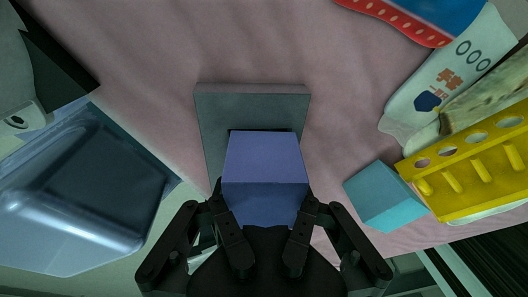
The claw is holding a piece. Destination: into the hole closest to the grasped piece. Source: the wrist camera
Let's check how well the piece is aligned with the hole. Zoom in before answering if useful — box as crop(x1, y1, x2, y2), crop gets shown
crop(190, 90, 330, 230)
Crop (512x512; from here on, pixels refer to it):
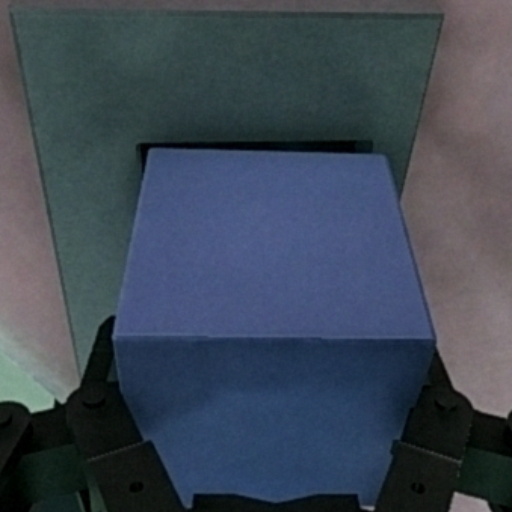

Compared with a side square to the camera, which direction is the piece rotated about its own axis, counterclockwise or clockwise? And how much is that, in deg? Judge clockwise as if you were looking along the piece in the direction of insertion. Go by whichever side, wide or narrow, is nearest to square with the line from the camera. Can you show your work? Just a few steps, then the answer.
Across its leading end, its midline runs from (155, 240) to (369, 245)
Square to the camera, that would run from (156, 246) to (369, 240)
So it's rolled about 4° clockwise
So: clockwise, 4 deg

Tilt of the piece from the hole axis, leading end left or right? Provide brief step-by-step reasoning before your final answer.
Leading end at (263, 243)
50 mm back along its center line: (266, 375)
If it were straight, that would be at (284, 373)
The difference has a component of 17.2 px left
At about 3.9 px/mm, that's 17.2 / 3.9 = 4.4 mm
Its tail end leans asin(4.4 / 50) = 5° that way, so its leading end points right
So: right

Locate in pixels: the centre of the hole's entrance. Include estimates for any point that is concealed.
(251, 236)

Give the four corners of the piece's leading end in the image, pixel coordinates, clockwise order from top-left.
(148, 146), (387, 152), (354, 320), (161, 317)

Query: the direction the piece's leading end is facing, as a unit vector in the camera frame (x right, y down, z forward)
[-0.03, -0.64, 0.76]

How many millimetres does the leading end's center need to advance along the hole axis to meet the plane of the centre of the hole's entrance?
3.5 mm

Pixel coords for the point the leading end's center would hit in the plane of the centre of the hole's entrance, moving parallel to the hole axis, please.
(262, 235)

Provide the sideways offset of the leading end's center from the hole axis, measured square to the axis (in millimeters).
3.3 mm
